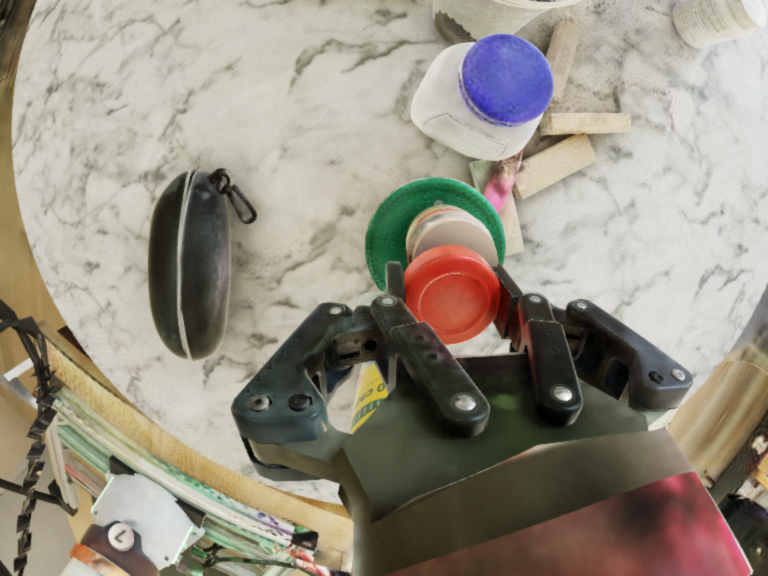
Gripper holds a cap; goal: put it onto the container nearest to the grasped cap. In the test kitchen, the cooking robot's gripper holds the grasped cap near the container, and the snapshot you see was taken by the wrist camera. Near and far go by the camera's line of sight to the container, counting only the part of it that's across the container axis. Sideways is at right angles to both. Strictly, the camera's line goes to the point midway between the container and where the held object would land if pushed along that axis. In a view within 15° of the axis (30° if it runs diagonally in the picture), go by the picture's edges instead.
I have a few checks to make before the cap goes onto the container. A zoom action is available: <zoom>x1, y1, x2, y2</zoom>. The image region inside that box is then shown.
<zoom>320, 170, 570, 420</zoom>
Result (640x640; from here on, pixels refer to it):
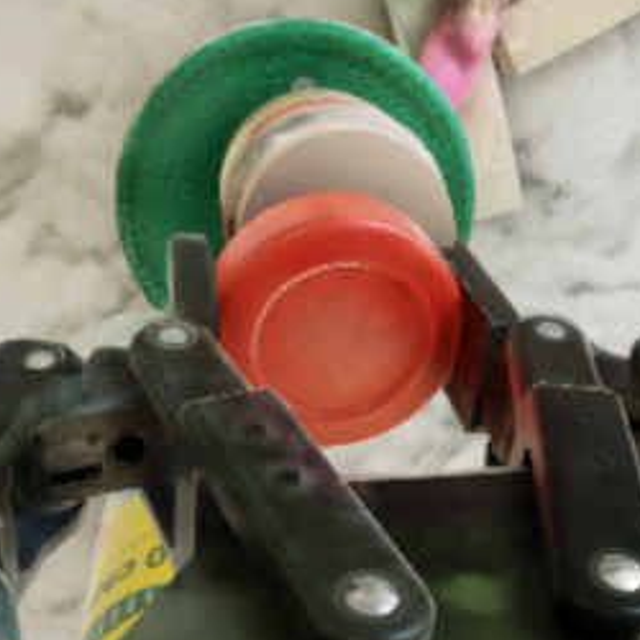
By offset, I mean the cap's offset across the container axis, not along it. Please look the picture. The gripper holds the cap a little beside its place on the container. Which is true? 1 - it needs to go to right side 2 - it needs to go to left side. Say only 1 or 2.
1
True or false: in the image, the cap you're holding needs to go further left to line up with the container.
False
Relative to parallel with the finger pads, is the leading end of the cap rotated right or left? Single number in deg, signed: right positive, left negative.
1
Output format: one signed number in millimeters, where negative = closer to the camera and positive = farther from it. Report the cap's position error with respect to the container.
8.1
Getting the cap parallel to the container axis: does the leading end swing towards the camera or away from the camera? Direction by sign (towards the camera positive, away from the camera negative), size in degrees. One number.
-9
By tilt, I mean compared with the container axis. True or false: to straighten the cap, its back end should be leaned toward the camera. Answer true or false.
true
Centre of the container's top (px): x=349, y=238
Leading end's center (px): x=326, y=307
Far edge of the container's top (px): x=394, y=331
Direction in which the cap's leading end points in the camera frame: [-0.01, -0.45, 0.89]
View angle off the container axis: 17°
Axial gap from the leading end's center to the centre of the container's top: 4.1 mm
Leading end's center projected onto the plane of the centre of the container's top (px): x=323, y=300
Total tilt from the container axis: 9°
